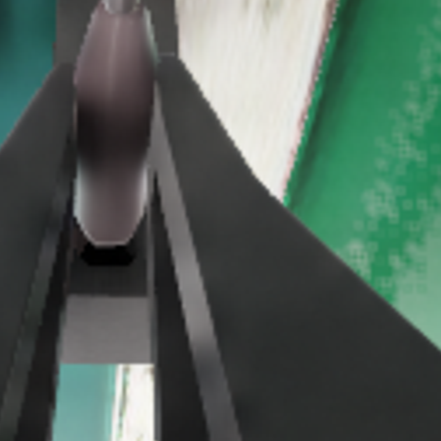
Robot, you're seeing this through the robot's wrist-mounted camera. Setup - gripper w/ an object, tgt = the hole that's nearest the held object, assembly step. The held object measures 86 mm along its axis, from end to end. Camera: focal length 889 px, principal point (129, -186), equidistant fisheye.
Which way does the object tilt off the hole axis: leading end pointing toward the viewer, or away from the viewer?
away
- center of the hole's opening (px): (107, 238)
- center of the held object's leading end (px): (108, 224)
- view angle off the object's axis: 27°
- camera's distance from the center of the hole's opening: 14.3 cm
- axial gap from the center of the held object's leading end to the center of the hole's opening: 3.5 mm
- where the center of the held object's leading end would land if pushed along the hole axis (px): (108, 236)
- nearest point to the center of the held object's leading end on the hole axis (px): (108, 226)
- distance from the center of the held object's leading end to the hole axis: 0.5 mm
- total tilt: 6°
